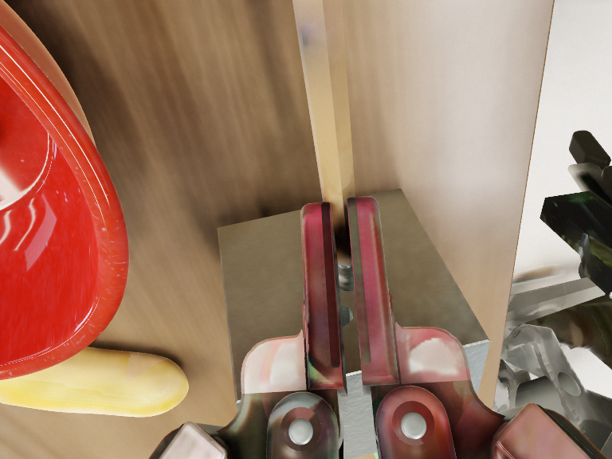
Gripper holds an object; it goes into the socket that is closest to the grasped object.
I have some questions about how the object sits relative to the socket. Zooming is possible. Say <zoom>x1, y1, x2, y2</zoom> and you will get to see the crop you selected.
<zoom>250, 190, 420, 360</zoom>
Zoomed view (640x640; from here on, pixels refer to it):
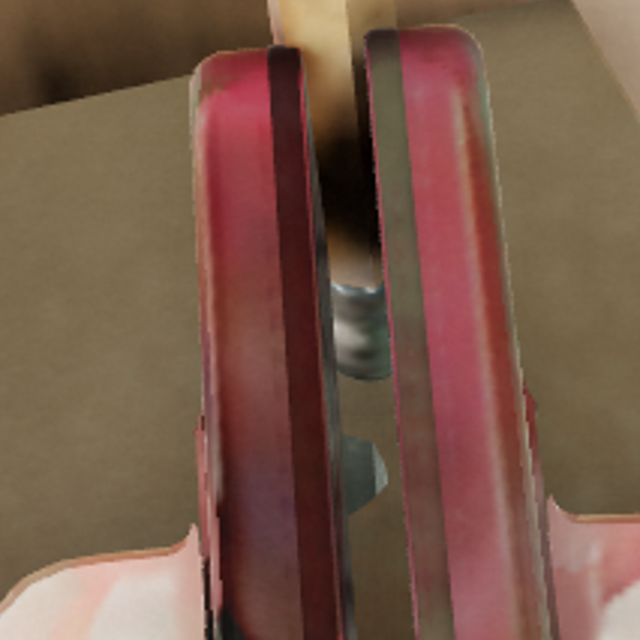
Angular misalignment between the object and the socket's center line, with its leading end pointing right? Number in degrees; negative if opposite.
+1
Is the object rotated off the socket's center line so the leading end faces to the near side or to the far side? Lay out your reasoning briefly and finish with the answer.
Leading end at (369, 345)
30 mm back along its center line: (339, 84)
If it were straight, that would be at (343, 19)
The difference has a component of 57.7 px to the near side
At about 10.62 px/mm, that's 57.7 / 10.62 = 5.4 mm
Its tail end leans asin(5.4 / 30) = 10° that way, so its leading end points to the far side
Final answer: far side
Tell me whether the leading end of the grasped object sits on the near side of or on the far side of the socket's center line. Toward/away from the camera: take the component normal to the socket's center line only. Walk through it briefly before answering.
Leading end at (369, 345), socket at (335, 473)
Gap along the axis ≈ 11.6 mm
Pushed straight in, it lands at (377, 446)
Its miss has a component of 23.3 px to the far side
Scale that way ≈ 10.57 px/mm
Offset = 23.3 / 10.57 = 2.2 mm
Final answer: far side
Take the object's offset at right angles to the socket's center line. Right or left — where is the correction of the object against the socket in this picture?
Left
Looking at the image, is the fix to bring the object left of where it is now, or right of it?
The fix is to bring it left.
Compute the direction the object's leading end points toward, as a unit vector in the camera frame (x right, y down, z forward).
[0.12, 0.60, 0.79]
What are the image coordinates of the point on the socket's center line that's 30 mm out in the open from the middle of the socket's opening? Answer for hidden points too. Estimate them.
(305, 185)
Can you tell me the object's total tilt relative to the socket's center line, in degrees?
11°
